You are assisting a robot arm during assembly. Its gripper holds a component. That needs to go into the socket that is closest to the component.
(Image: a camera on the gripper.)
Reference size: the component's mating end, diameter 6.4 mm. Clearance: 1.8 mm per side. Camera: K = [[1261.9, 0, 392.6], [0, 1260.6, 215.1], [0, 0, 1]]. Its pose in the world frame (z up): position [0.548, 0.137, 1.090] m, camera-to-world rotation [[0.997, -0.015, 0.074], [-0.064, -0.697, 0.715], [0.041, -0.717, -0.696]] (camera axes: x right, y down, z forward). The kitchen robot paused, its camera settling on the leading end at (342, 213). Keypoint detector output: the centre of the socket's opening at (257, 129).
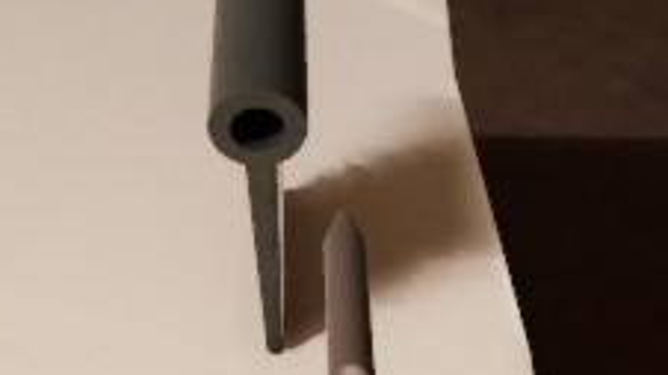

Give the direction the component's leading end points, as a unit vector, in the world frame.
[0.01, 0.99, -0.15]
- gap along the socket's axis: 29.3 mm
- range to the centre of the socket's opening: 23.0 cm
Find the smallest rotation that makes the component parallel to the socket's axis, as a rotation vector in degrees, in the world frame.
[8, 0, 0]
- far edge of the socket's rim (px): (258, 151)
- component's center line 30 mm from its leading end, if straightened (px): (350, 358)
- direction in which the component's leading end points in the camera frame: [-0.06, -0.59, 0.81]
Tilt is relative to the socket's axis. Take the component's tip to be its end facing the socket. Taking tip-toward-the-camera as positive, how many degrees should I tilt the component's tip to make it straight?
8 degrees
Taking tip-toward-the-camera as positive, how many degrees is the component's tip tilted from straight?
-8 degrees
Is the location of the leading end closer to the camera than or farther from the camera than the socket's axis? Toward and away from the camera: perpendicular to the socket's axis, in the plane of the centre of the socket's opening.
closer
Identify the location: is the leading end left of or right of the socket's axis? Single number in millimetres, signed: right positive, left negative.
14.2
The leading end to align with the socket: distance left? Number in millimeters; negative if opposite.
14.2
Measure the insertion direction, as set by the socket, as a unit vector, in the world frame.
[0.00, 1.00, 0.00]
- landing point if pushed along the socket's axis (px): (337, 98)
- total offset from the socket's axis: 15.8 mm
